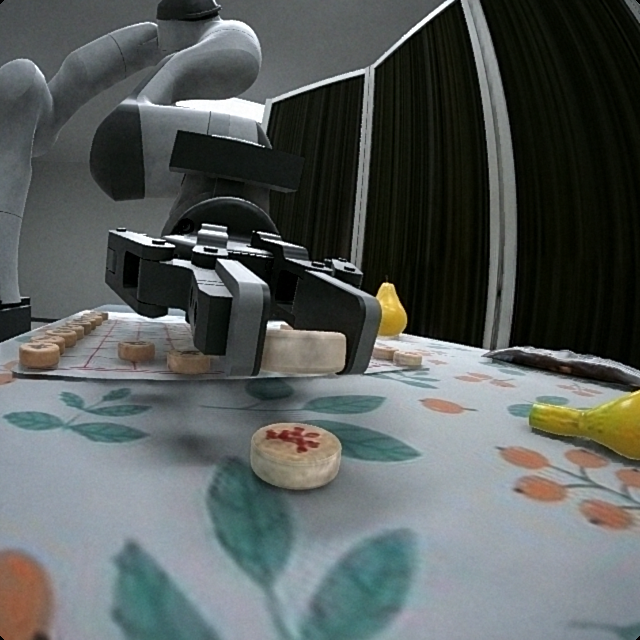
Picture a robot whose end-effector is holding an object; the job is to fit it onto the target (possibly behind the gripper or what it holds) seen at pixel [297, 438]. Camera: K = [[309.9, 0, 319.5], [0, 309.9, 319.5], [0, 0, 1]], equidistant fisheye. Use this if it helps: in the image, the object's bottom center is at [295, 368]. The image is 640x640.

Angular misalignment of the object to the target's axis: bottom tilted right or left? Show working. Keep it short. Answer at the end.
Bottom at [295, 368]
10 mm back along its center line: [297, 329]
If it were straight, that would be at [299, 329]
The difference has a component of 2.0 px left
At about 3.97 px/mm, that's 2.0 / 3.97 = 0.5 mm
Its upper end leans asin(0.5 / 10) = 3° that way, so its bottom points right
Final answer: right
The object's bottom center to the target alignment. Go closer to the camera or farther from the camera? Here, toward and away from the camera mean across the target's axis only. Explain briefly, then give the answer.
Bottom at [295, 368], target at [297, 438]
Gap along the axis ≈ 20.0 mm
Pushed straight on, it lands at [289, 439]
Its miss has a component of 1.7 px closer to the camera
Scale that way ≈ 1.57 px/mm
Offset = 1.7 / 1.57 = 1.1 mm
Final answer: farther
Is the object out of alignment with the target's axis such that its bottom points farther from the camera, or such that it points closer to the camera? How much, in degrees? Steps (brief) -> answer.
If it were straight, the object would be seen about 77° from end-on
It's seen about 84° from end-on
Its upper end leans 84 - 77 = 7° farther from the camera, so its bottom points closer to the camera
Final answer: closer, 7 deg
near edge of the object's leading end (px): [293, 374]
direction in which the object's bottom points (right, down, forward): [-0.05, 1.00, -0.06]
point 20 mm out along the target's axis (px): [303, 368]
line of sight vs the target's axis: 64 deg
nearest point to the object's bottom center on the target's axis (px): [303, 368]
